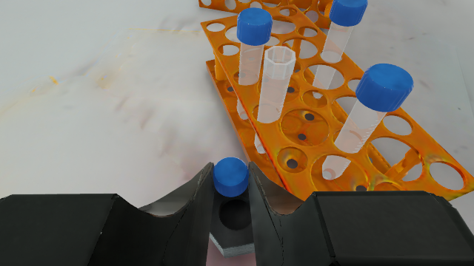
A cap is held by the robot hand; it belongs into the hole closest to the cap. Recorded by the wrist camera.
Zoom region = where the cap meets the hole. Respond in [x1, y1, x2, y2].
[160, 120, 300, 260]
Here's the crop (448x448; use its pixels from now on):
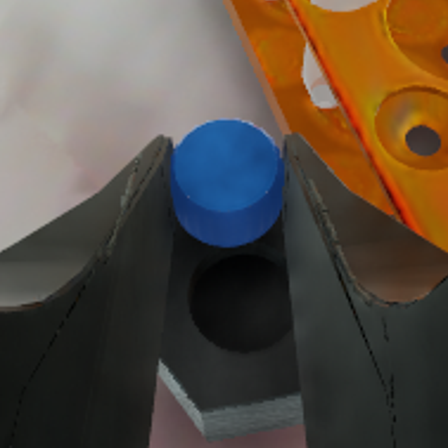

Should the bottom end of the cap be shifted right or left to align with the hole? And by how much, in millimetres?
Right, 2.0 mm

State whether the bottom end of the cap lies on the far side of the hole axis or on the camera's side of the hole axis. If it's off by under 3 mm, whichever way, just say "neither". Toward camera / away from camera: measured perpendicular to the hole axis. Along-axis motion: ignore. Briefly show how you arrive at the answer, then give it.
Bottom at (227,193), hole at (244,294)
Gap along the axis ≈ 14.6 mm
Pushed straight in, it lands at (230,224)
Its miss has a component of 70.2 px away from the camera
Scale that way ≈ 4.75 px/mm
Offset = 70.2 / 4.75 = 14.8 mm
So: Far side

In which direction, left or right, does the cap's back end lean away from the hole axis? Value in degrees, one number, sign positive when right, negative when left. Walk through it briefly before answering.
Bottom at (227,193)
10 mm back along its center line: (226,170)
If it were straight, that would be at (226,169)
The difference has a component of 0.1 px right
At about 5.47 px/mm, that's 0.1 / 5.47 = 0.0 mm
Its back end leans asin(0.0 / 10) = 0° that way
So: 0
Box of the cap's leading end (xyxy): [172, 145, 283, 246]
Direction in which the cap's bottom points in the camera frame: [0.01, 0.59, 0.80]
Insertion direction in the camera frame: [0.01, 0.60, 0.80]
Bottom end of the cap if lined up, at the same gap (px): (243,267)
